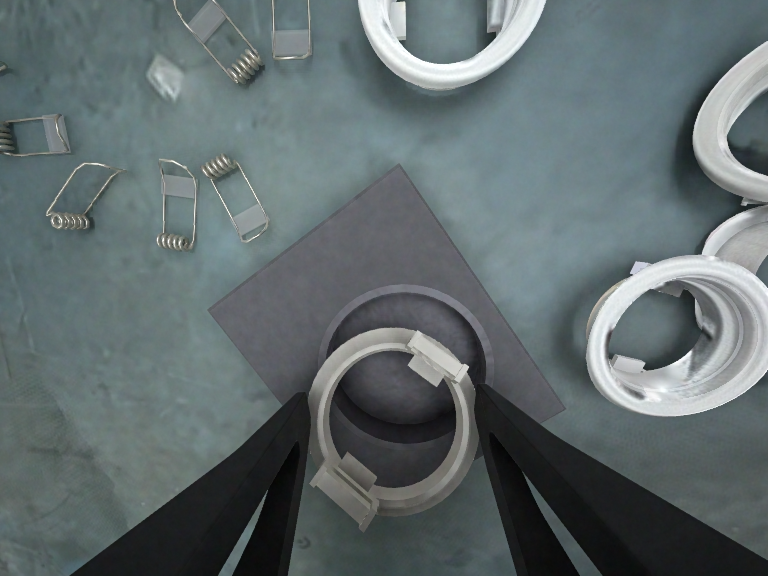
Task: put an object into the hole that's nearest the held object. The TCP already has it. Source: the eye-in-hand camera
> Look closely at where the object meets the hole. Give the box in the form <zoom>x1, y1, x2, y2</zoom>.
<zoom>280, 216, 640, 576</zoom>
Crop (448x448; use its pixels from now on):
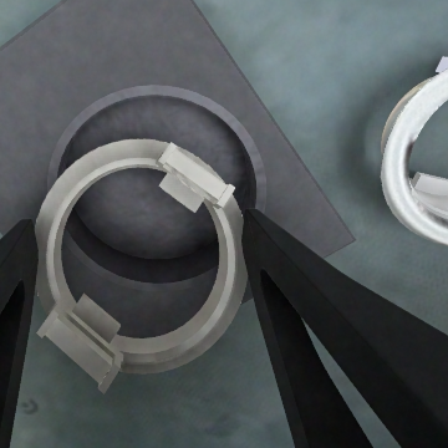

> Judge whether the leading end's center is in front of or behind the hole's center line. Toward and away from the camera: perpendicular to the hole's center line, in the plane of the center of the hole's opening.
behind

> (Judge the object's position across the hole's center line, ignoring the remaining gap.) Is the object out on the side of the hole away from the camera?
Yes

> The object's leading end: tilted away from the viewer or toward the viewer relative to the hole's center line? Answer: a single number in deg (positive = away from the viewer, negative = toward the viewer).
27

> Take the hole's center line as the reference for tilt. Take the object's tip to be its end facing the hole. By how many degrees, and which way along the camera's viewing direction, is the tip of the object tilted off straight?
27° away from the camera

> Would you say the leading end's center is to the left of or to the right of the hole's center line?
left

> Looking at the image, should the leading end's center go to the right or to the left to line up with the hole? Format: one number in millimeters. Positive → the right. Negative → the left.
3.6
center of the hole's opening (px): (154, 193)
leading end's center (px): (139, 245)
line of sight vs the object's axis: 5°
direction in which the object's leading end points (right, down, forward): [0.02, 0.30, 0.95]
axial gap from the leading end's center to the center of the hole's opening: 14.6 mm
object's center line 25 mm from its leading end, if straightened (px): (134, 309)
